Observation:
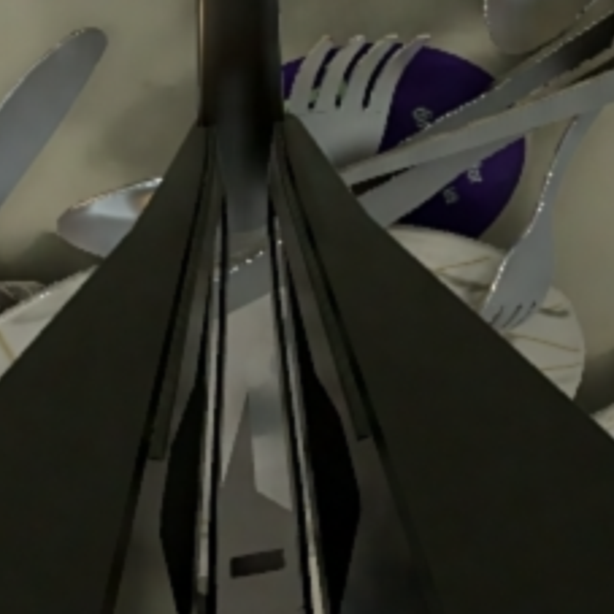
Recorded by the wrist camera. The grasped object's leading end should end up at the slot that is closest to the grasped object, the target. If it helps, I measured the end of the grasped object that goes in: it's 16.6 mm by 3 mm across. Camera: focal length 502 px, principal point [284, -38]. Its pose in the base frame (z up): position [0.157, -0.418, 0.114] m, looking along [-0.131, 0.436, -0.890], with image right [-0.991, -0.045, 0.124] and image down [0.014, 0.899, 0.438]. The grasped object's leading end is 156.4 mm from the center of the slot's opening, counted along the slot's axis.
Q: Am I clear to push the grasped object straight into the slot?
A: Not yet. Swing the grasped object's back end 2.6 degrees to the right and 5.5 degrees toward the bottom of the picture, pivoting on its leading end. Shift the grasped object 6.2 mm to the right and 5.3 mm toward the bottom of the picture. Then push it straight in.
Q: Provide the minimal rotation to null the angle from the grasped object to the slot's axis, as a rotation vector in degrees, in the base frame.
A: [-6, 0, -2]
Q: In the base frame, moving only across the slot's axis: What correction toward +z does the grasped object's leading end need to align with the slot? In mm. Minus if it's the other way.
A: +6.1
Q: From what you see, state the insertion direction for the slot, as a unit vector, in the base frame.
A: [0.00, 1.00, 0.00]
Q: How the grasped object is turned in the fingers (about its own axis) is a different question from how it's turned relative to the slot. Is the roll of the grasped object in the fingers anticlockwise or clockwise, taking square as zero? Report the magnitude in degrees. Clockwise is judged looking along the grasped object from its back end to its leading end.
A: Anticlockwise, 2.0 degrees
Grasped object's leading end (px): [244, 226]
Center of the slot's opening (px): [257, 563]
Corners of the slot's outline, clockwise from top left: [229, 557], [284, 547], [286, 568], [229, 579]
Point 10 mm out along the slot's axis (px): [258, 551]
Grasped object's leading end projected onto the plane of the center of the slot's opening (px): [239, 538]
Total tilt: 6.1 degrees
